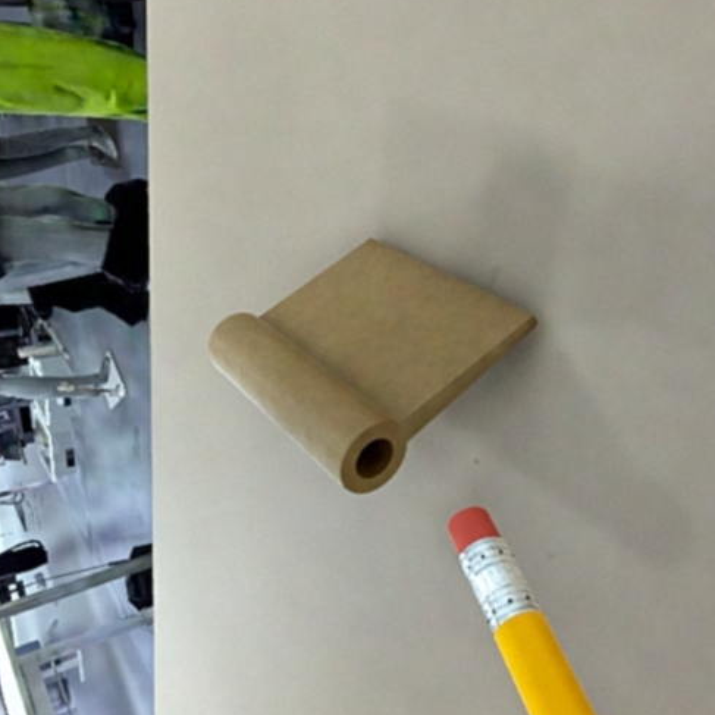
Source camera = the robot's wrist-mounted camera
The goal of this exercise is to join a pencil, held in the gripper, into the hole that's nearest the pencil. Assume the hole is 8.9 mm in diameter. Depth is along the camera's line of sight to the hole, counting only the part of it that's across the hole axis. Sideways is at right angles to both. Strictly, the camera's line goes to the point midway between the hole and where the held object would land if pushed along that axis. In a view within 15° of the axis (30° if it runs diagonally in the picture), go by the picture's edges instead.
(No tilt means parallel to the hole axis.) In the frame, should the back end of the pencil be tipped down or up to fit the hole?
up

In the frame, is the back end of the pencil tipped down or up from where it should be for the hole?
down

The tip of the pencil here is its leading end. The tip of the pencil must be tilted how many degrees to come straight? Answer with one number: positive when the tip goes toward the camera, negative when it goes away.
+4°

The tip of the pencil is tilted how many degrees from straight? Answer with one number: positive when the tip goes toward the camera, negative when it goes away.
-4°

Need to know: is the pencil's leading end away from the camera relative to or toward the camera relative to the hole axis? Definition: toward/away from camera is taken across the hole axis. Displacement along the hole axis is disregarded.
Toward

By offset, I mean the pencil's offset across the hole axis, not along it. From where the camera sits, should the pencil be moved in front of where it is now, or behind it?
behind

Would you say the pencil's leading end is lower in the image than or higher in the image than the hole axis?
Higher

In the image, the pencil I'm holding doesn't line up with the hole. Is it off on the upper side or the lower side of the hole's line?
upper

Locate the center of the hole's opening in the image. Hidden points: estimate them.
x=374, y=458

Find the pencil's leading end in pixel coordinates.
x=466, y=519

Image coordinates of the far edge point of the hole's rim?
x=386, y=468

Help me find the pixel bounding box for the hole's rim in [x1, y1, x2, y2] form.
[355, 438, 393, 478]

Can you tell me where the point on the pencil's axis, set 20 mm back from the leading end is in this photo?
x=524, y=637

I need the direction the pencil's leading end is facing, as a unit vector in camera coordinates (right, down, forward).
[-0.25, -0.65, 0.72]

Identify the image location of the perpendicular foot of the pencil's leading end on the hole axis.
x=480, y=548

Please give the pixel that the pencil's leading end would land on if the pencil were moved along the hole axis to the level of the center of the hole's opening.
x=358, y=429
